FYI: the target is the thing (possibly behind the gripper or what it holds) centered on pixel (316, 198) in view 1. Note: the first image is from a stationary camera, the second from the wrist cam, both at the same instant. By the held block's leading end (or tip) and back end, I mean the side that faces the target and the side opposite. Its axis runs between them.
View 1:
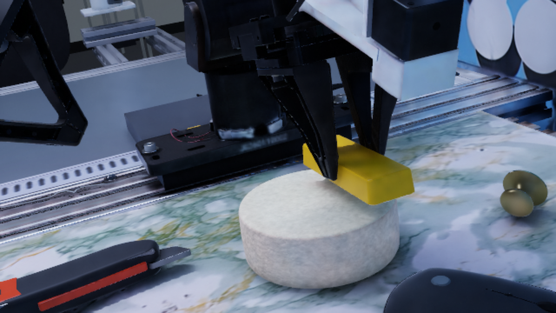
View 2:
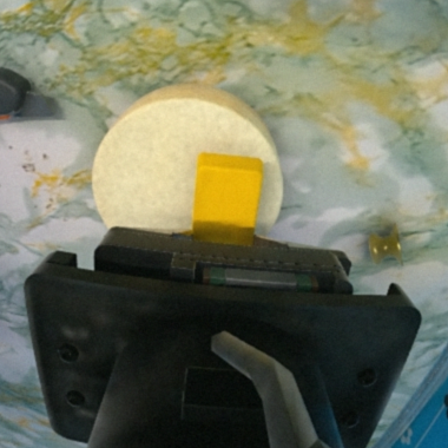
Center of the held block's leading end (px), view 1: [354, 177]
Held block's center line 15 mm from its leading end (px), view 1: [351, 154]
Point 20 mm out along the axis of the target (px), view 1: [312, 169]
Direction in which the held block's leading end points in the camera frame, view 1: [0.14, 0.94, 0.31]
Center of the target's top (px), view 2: [184, 195]
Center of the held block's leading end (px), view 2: [220, 241]
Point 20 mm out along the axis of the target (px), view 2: [180, 215]
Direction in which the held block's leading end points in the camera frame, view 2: [-0.03, -0.35, 0.94]
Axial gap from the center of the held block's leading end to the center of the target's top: 14.6 mm
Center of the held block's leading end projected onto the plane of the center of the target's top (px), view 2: [221, 225]
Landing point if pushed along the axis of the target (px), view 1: [356, 198]
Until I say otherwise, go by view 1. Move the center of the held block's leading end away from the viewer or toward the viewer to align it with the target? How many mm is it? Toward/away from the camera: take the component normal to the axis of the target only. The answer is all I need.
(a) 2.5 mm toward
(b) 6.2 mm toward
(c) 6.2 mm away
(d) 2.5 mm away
c
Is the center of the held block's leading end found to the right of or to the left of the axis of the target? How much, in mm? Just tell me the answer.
Right, 25.3 mm
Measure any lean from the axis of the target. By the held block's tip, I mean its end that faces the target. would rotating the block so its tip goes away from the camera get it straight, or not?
yes
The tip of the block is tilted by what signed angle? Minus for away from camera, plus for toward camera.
+3°
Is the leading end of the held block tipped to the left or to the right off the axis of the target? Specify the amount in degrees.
Right, 1°
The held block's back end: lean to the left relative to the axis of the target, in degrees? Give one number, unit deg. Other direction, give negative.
1
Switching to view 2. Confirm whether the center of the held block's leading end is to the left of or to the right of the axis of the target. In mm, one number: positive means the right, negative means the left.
20.8
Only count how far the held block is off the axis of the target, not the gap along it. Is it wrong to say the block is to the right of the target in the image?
No
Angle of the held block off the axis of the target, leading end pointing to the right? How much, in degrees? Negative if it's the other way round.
0
